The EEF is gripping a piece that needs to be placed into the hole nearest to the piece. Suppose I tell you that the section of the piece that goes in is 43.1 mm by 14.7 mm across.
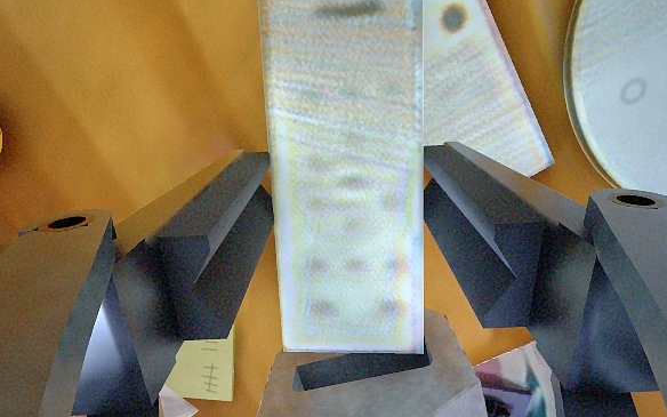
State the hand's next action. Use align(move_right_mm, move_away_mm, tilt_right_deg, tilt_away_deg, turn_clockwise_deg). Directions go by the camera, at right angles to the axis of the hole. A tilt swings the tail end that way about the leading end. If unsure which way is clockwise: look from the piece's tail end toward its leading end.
align(0.5, 0.0, -14, -5, -4)

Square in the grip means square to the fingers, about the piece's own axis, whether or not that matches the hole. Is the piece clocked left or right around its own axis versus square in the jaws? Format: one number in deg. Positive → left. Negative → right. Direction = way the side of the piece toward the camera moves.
6
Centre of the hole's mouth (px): (360, 365)
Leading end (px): (353, 346)
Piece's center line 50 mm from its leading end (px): (347, 185)
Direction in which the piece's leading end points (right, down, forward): [0.04, 0.99, 0.13]
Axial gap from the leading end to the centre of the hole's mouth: 7 mm
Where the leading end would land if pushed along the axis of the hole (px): (358, 365)
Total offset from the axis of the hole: 1 mm
